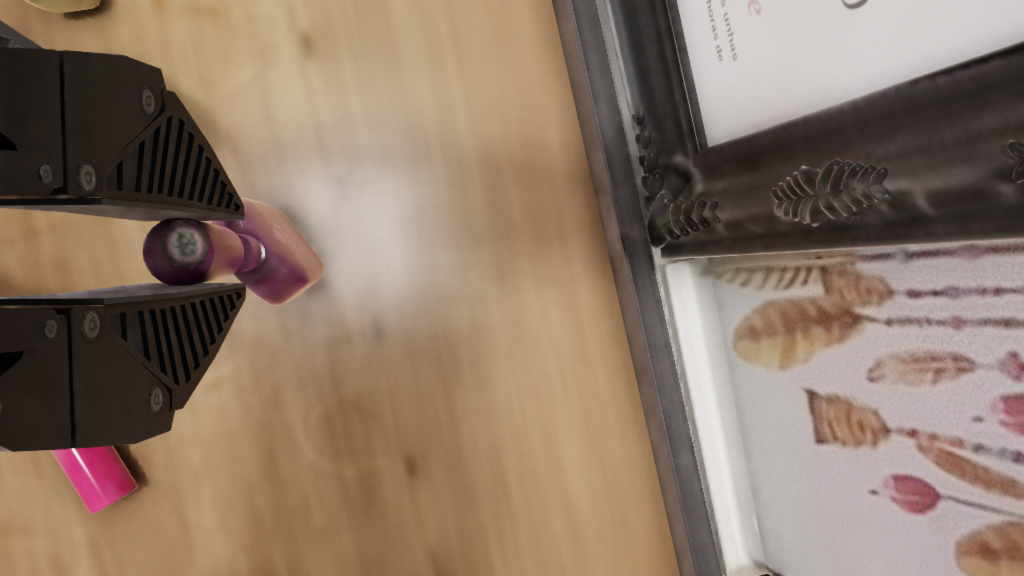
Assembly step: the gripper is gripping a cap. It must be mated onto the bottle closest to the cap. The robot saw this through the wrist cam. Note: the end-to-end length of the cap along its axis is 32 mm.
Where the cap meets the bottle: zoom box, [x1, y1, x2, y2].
[160, 180, 290, 310]
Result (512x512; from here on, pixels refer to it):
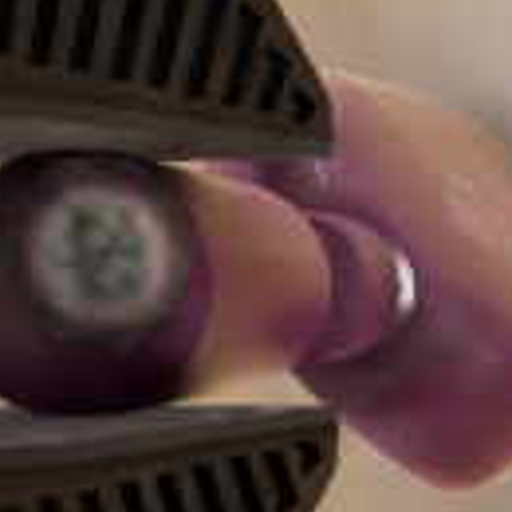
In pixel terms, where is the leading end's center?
[228, 285]
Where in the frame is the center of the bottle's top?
[292, 289]
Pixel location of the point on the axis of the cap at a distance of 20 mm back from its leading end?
[128, 284]
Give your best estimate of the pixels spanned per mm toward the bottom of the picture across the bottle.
13.2
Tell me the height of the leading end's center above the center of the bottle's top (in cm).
0.86
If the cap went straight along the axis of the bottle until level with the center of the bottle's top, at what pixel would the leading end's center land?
[267, 283]
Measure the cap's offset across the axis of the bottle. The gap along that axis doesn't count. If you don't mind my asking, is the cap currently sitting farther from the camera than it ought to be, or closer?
farther
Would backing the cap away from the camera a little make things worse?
Yes
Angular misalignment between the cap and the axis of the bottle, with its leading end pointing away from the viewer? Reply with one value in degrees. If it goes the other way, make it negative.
1
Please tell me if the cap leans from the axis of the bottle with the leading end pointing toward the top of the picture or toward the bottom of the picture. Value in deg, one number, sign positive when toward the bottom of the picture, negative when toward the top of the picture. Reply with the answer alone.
1
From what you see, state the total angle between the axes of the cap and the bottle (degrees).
1
